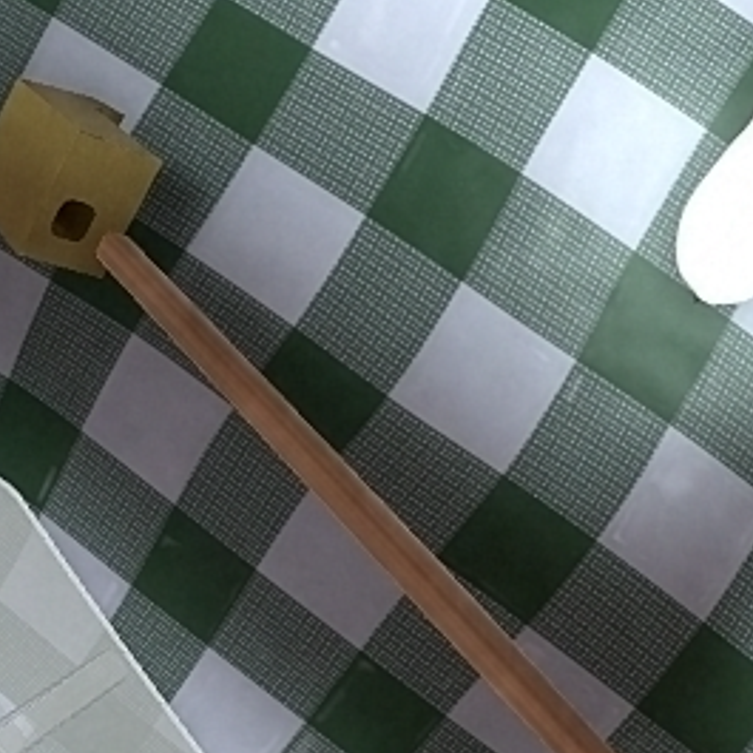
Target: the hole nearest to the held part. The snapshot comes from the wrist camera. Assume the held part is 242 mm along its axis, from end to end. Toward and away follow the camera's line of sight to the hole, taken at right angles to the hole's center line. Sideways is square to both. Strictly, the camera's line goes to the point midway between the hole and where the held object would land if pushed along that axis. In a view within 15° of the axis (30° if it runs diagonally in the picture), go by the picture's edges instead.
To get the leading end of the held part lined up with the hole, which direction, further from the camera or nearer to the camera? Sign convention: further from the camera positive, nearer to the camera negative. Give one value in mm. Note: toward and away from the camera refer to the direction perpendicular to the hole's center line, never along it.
4

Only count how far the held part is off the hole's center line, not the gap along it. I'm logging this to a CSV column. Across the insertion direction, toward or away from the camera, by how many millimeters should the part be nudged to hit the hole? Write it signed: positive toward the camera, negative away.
-4

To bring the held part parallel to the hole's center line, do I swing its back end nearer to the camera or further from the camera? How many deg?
nearer, 12°

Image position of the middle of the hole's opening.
[73, 220]

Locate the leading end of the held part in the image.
[109, 243]

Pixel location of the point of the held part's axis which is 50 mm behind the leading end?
[262, 406]

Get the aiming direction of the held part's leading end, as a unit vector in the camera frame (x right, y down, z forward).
[-0.63, -0.69, 0.36]

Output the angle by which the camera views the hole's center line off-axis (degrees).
33°

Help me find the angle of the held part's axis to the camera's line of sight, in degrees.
47°

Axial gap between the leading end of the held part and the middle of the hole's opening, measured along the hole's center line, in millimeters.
21 mm

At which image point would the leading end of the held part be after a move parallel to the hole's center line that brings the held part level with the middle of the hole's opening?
[70, 203]

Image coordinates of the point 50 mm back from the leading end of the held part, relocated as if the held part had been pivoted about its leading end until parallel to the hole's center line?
[236, 374]
